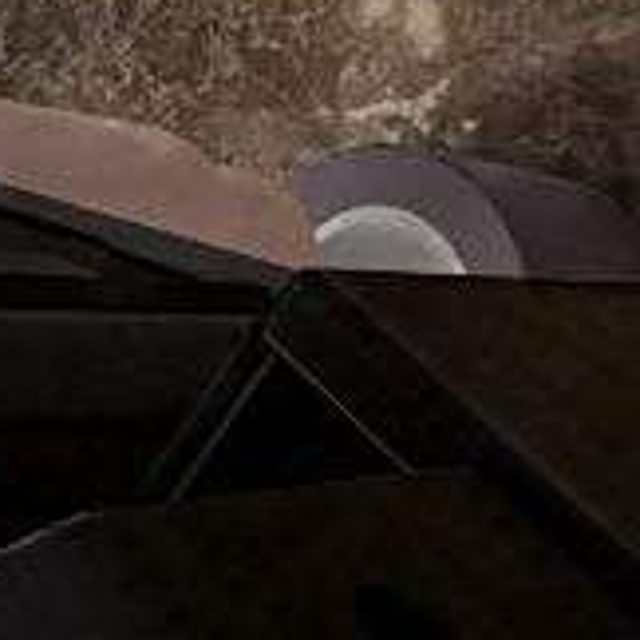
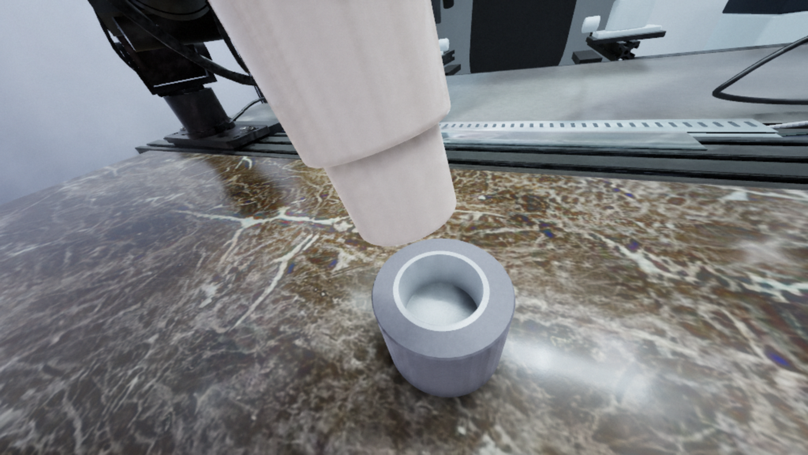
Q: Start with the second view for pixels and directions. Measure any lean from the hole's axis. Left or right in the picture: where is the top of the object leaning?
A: Left
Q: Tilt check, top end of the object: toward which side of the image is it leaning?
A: Left
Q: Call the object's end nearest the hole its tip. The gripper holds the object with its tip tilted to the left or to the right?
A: The tip is tilted to the right.
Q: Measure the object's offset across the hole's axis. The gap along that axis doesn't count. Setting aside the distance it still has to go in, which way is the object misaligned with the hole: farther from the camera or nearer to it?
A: Nearer
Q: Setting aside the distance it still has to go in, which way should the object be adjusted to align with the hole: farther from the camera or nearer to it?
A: Farther
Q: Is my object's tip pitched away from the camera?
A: No.
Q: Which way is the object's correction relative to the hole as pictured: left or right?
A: Right
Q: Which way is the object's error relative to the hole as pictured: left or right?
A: Left
